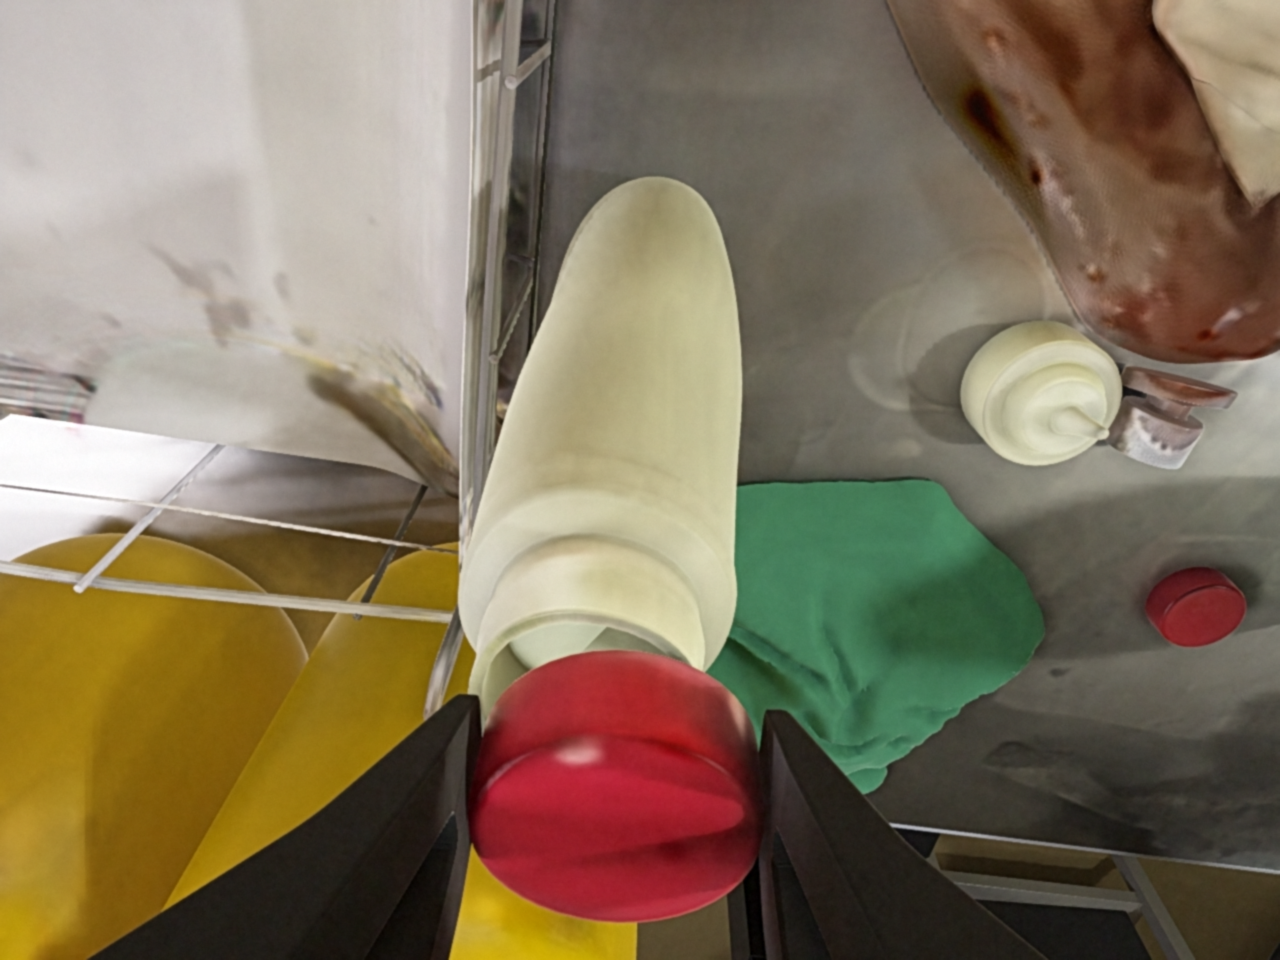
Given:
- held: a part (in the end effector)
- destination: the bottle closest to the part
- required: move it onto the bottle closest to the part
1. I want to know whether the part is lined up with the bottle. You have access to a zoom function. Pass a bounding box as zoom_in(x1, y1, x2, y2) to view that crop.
zoom_in(200, 370, 790, 960)
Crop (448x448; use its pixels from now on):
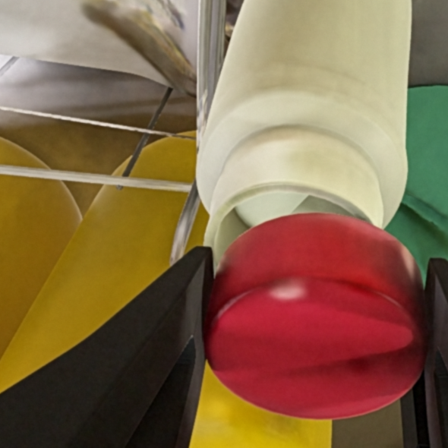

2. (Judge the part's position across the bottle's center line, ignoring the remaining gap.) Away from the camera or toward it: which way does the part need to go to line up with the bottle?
toward

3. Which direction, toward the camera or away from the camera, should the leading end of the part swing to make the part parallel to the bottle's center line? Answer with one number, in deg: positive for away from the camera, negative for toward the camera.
1

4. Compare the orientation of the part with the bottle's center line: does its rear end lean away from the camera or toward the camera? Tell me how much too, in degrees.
Away, 1°
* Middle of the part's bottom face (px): (319, 290)
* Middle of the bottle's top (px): (291, 254)
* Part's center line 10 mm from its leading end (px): (316, 337)
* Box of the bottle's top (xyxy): [202, 183, 381, 316]
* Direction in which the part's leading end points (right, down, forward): [0.03, -0.50, 0.87]
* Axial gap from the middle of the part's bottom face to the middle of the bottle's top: 2 mm
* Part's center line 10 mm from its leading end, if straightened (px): (316, 336)
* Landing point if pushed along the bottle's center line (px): (319, 280)
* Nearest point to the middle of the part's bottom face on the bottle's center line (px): (290, 264)
